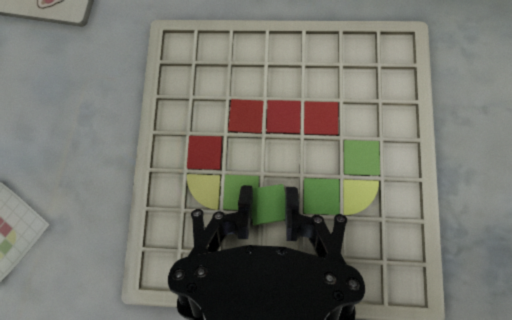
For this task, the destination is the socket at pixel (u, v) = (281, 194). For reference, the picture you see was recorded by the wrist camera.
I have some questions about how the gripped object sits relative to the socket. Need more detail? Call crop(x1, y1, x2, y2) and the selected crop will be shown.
crop(210, 160, 340, 290)
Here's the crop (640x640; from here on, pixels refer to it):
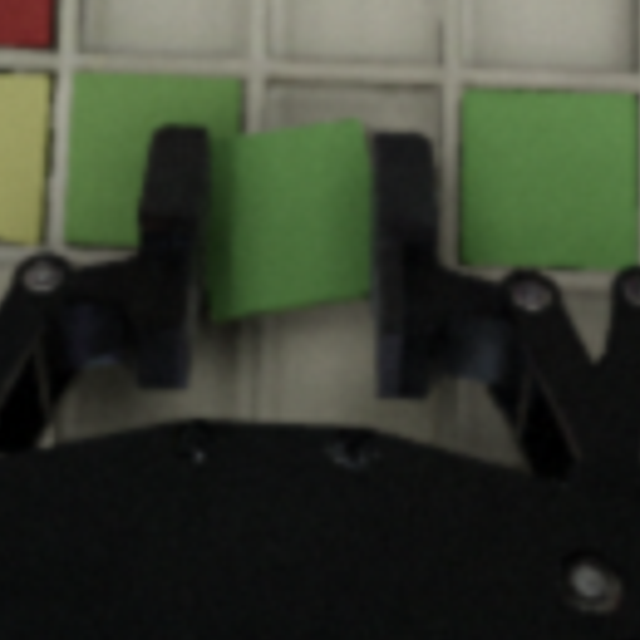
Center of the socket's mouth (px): (351, 171)
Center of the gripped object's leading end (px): (288, 221)
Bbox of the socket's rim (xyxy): [259, 78, 443, 266]
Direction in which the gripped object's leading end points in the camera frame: [0.05, 0.44, 0.90]
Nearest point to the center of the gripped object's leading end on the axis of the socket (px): (353, 170)
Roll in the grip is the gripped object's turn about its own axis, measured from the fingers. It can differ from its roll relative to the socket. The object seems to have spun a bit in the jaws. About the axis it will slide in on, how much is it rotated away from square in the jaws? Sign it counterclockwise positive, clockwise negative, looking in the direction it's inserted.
10.9°
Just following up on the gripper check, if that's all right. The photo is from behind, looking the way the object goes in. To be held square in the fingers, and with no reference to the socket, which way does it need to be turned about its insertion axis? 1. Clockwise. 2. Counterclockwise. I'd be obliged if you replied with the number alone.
1
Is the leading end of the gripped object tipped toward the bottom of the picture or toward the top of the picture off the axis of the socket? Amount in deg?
Hard to tell from this view: somewhere between 4.0° down and 50.0° down. I'd look again from closer, or from another side.
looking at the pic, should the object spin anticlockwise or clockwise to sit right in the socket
clockwise
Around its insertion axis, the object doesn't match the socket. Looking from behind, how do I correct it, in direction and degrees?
Clockwise by 11.4°
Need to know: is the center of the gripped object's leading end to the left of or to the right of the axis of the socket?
Left
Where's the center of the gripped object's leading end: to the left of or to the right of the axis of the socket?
Left
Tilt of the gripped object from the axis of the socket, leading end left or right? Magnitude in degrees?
Can't tell exactly from this view: somewhere between 9.0° left and 37.0° right. I'd look again from closer, or from another side.
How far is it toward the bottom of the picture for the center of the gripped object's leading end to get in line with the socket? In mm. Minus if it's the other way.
-7.3
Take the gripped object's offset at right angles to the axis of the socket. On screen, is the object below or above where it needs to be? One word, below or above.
below
